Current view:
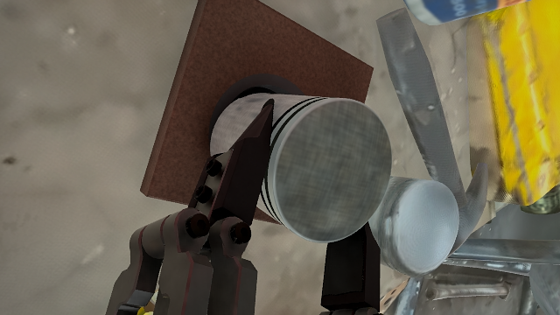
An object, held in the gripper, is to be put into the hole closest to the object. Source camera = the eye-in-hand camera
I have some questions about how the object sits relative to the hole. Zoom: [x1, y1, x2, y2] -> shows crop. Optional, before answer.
[70, 5, 380, 315]
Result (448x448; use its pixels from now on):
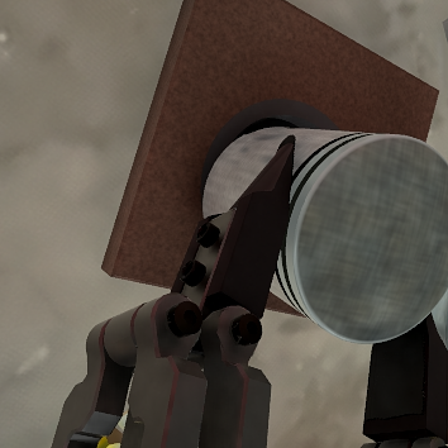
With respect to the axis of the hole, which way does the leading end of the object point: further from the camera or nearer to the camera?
Further
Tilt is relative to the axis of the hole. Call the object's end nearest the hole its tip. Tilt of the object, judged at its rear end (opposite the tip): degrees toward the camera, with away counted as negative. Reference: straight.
1.9°
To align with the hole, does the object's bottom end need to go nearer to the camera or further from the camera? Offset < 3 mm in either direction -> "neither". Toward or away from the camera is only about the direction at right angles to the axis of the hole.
Further
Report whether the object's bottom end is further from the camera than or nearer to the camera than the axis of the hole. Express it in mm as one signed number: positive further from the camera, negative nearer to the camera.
-8.6
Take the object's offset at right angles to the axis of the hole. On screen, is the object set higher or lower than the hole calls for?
lower
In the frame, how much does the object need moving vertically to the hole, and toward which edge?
5.0 mm, toward the top edge
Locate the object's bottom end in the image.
(275, 202)
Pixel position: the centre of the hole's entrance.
(286, 190)
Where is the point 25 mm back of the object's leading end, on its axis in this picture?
(307, 213)
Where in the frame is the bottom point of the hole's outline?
(280, 264)
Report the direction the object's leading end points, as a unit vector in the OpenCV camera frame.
[-0.48, -0.18, 0.86]
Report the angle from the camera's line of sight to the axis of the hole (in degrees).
29.4
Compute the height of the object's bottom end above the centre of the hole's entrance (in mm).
7.3
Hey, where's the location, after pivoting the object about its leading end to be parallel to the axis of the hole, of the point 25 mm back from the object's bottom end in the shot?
(310, 206)
